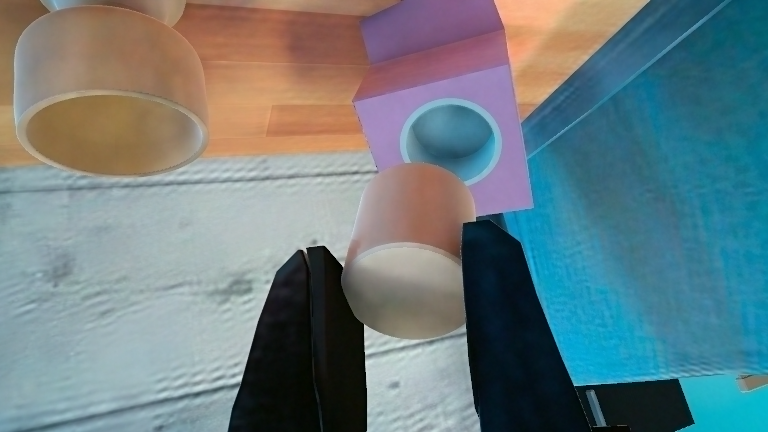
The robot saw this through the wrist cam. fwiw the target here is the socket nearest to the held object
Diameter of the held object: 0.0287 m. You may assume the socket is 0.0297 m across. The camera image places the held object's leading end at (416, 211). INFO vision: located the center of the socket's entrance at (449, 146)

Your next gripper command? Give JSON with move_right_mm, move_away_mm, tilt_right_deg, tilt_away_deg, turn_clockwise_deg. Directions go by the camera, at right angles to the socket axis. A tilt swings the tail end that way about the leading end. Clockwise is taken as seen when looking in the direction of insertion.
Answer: {"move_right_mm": 6.7, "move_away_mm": 6.1, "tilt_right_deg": -3, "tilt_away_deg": 0, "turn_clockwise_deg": 0}

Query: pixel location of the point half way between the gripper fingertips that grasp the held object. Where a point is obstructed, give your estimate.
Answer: (408, 259)

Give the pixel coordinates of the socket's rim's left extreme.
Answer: (406, 140)

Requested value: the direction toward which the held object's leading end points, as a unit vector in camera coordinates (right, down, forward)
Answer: [0.11, -0.61, 0.79]

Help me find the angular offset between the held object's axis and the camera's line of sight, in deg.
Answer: 37

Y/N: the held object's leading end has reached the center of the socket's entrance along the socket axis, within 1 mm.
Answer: No

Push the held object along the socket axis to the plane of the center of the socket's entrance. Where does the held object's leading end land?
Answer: (432, 127)

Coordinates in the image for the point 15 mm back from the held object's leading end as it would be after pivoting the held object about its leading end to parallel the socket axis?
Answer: (409, 250)
